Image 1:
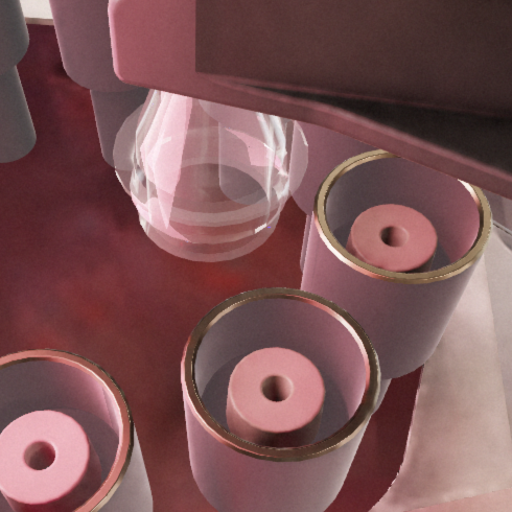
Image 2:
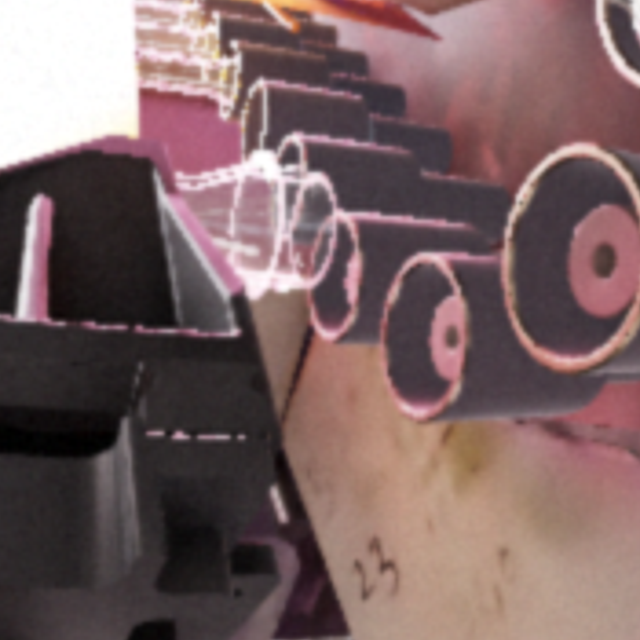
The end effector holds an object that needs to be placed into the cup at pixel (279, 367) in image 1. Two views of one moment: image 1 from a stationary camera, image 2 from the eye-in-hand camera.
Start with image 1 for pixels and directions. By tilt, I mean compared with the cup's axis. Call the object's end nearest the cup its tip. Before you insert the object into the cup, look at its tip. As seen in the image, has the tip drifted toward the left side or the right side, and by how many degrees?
The left side, 2 degrees

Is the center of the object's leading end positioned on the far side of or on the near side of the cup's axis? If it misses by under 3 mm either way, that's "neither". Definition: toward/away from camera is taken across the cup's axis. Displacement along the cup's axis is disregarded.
far side

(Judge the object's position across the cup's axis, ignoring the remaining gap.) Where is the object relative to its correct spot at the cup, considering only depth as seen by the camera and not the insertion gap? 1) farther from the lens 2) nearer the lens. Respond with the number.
1

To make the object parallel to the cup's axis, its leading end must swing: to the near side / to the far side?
far side

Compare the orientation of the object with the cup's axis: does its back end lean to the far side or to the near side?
far side

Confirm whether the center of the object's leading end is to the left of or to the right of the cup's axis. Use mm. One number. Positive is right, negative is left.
-14.6

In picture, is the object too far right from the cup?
No

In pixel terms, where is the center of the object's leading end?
[208, 206]

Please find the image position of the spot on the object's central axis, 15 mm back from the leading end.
[210, 141]

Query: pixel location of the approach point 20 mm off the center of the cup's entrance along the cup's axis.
[287, 311]

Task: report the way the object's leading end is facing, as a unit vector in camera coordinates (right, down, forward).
[0.03, 0.53, 0.85]

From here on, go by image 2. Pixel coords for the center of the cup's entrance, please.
[418, 337]

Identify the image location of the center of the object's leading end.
[311, 230]

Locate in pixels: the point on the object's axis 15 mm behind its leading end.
[244, 223]

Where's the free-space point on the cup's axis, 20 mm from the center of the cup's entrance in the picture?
[339, 335]

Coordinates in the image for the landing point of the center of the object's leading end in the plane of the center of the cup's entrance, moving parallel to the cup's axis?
[422, 241]

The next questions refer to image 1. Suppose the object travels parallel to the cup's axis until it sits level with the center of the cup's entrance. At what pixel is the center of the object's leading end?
[210, 294]

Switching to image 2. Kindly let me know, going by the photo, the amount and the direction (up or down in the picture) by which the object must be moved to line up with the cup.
Down, 22.0 mm

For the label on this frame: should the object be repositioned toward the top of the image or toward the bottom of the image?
Bottom
